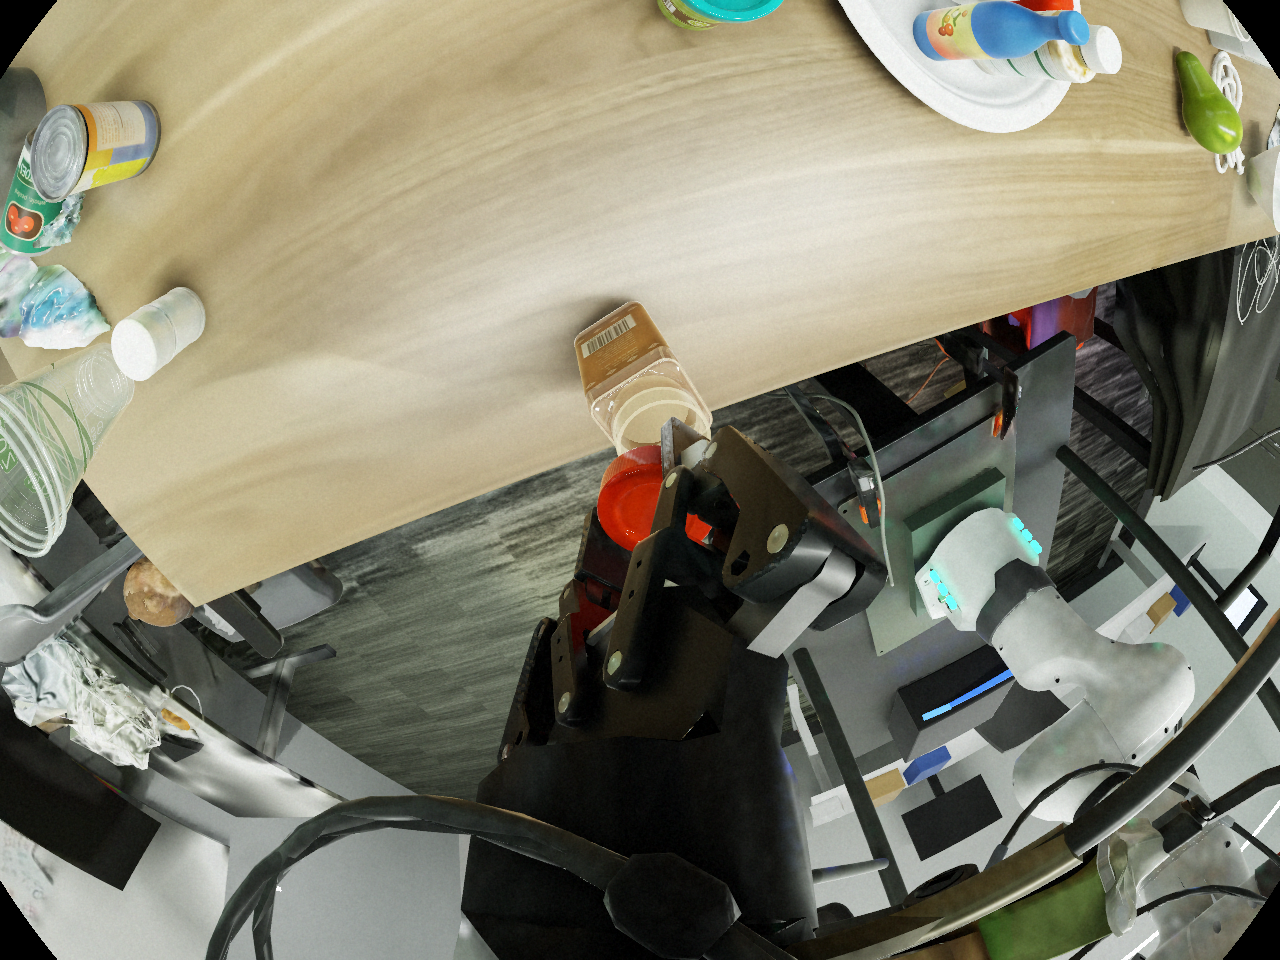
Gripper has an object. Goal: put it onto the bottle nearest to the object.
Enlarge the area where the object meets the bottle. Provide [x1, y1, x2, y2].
[550, 360, 770, 580]
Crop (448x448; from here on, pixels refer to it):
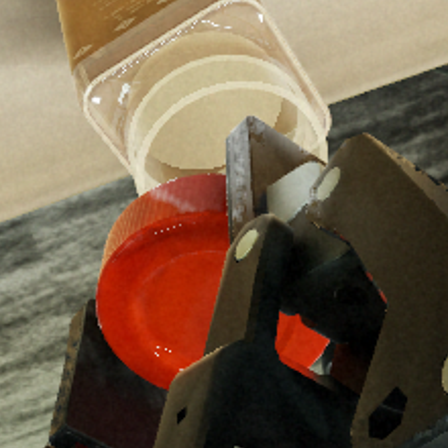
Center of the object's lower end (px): (218, 269)
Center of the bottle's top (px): (233, 167)
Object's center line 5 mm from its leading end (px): (217, 284)
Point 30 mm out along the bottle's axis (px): (272, 262)
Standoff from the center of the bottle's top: 7.6 mm
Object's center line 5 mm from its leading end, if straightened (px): (224, 285)
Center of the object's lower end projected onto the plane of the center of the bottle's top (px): (210, 246)
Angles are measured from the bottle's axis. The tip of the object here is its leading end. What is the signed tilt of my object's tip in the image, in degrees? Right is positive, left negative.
12°
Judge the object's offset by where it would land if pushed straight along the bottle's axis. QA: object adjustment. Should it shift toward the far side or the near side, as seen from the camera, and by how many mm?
Near side, 15.6 mm
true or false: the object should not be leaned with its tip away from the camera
true
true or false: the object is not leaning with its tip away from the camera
false
